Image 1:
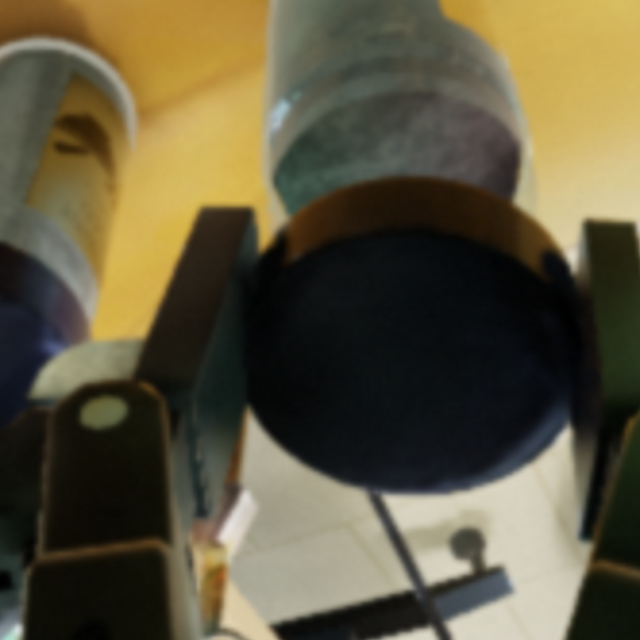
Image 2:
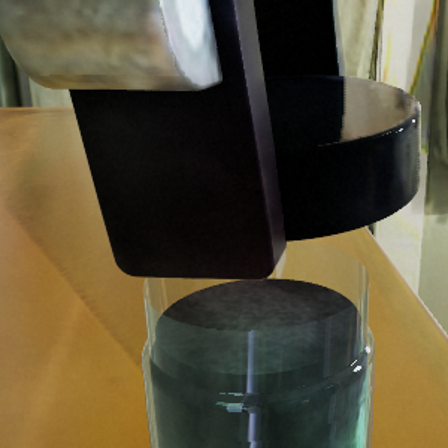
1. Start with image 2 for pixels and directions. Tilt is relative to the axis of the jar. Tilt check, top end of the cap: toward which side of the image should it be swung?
Right
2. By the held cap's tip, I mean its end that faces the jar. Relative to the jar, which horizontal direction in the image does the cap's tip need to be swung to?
Left
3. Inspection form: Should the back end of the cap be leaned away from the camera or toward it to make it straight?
The back end should be leaned 6° away from the camera.
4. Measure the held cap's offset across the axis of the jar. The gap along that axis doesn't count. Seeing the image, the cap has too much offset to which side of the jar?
The right
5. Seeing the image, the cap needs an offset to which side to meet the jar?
The left
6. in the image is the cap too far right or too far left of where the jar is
too far right
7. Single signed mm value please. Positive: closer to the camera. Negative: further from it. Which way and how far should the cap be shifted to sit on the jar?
-1.6
